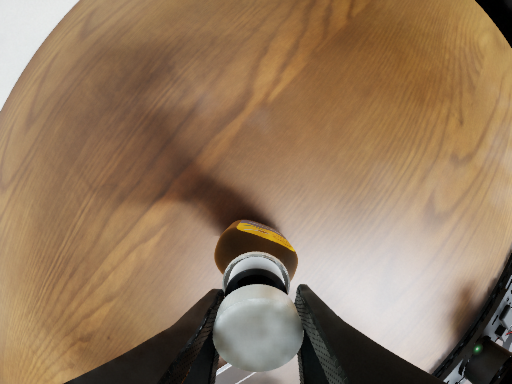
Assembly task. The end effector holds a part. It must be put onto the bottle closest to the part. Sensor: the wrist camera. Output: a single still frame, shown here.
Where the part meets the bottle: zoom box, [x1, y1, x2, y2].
[200, 250, 330, 380]
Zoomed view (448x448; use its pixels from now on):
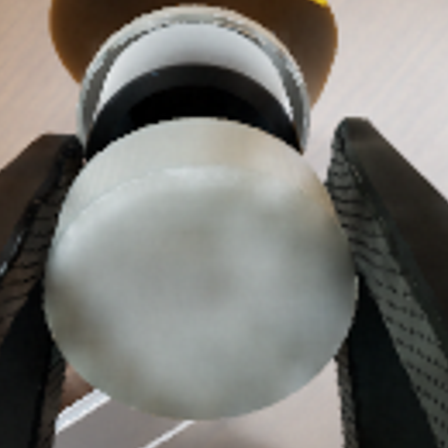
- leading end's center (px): [198, 246]
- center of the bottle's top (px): [193, 165]
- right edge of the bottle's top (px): [303, 162]
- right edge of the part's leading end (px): [337, 240]
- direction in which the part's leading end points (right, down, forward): [-0.01, 0.09, 1.00]
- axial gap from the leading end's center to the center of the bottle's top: 6.5 mm
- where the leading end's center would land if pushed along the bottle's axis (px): [197, 219]
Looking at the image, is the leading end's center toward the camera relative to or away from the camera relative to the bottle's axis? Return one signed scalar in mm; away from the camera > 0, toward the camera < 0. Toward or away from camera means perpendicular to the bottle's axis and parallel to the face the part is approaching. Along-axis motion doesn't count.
+7.2
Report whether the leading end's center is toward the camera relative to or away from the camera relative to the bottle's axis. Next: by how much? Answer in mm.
away, 7.2 mm
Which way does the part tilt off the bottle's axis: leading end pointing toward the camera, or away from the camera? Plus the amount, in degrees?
away, 4.5°
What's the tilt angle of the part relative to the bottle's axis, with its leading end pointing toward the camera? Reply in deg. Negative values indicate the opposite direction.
-4.5
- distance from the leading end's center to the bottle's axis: 7.2 mm
